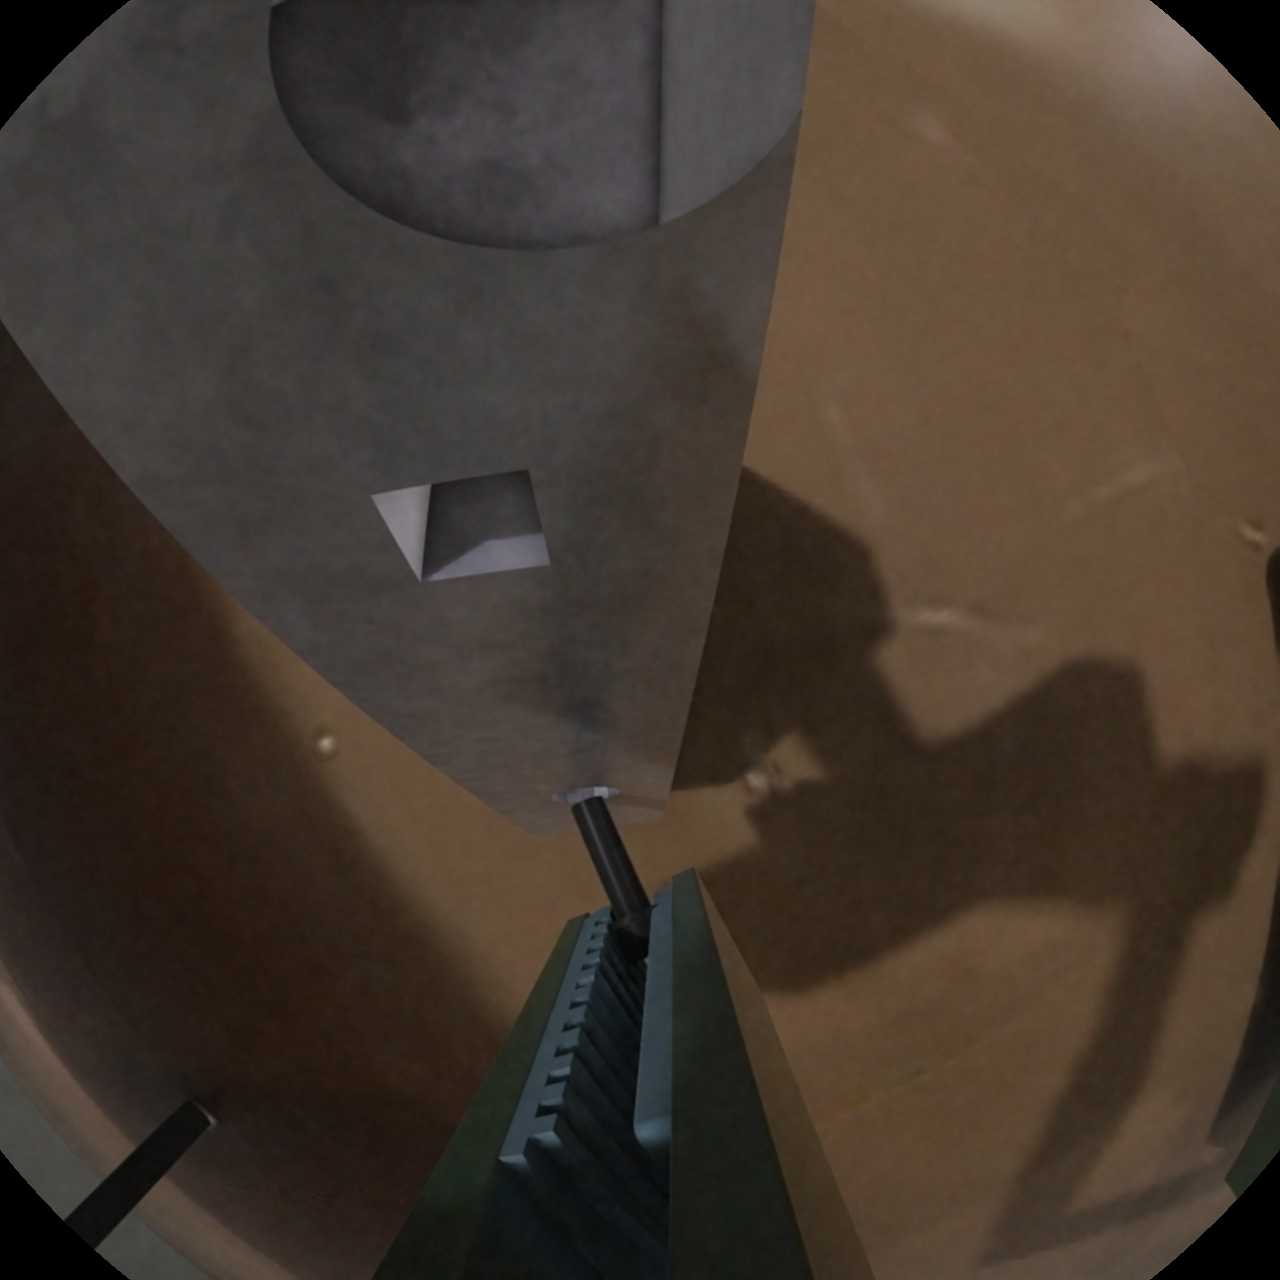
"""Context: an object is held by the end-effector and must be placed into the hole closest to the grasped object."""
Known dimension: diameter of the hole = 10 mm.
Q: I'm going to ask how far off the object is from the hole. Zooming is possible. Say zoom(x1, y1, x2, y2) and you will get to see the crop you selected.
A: zoom(450, 730, 710, 990)
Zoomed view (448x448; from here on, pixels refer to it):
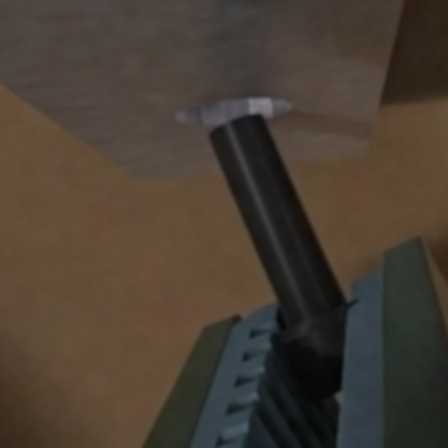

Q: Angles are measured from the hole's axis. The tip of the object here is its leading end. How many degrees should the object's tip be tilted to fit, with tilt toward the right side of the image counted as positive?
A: 16°

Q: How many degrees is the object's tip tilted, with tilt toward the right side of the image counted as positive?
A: -16°

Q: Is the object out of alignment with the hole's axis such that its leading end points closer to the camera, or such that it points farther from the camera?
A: Farther

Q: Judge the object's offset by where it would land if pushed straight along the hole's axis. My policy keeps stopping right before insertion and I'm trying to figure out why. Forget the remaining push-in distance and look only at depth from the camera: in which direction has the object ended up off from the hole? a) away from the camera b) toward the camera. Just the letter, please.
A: b

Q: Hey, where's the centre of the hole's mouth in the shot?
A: (233,112)

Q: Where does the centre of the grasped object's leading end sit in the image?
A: (235,126)

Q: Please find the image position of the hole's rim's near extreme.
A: (232,99)

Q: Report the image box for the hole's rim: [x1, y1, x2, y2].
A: [175, 98, 292, 124]

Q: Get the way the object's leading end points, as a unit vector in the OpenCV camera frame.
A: [-0.40, -0.79, 0.46]

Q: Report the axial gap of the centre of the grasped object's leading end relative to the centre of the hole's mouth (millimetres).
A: 1.6 mm

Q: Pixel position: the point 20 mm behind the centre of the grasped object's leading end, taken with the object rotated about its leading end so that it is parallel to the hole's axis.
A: (265,369)

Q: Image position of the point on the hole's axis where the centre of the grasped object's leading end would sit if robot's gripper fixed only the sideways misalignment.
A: (235,130)

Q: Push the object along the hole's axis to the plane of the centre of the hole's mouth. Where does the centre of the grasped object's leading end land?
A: (233,107)
